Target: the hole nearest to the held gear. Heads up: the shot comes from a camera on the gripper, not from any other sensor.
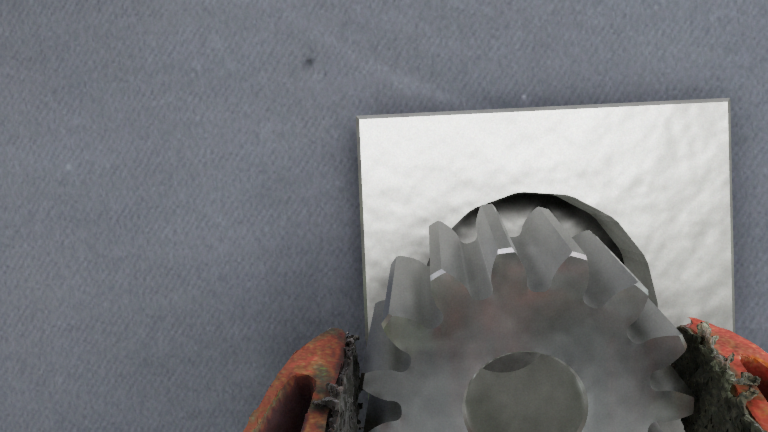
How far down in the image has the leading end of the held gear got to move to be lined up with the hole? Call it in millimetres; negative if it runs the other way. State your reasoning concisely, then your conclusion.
Leading end at x=502, y=328, hole at x=535, y=311
Gap along the axis ≈ 12.7 mm
Pushed straight in, it lands at x=493, y=314
Its miss has a component of 3.1 px down in the image
Scale that way ≈ 5.44 px/mm
Offset = 3.1 / 5.44 = 0.6 mm
=> -0.6
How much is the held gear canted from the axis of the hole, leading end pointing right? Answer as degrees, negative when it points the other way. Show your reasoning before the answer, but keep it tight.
Leading end at x=502, y=328
20 mm back along its center line: x=519, y=388
If it were straight, that would be at x=521, y=360
The difference has a component of 1.7 px left
At about 7.55 px/mm, that's 1.7 / 7.55 = 0.2 mm
Its tail end leans asin(0.2 / 20) = 1° that way, so its leading end points right
=> 1
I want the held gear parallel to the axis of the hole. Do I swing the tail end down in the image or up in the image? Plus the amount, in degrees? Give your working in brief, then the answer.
Leading end at x=502, y=328
20 mm back along its center line: x=519, y=388
If it were straight, that would be at x=521, y=360
The difference has a component of 28.8 px down in the image
At about 7.4 px/mm, that's 28.8 / 7.4 = 3.9 mm
Its tail end leans asin(3.9 / 20) = 11° that way, so its leading end points up in the image
=> 11° up
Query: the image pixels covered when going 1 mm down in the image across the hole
5.5
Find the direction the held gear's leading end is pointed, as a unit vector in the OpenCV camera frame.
[0.06, -0.24, 0.97]
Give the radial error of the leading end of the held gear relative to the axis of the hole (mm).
7.7
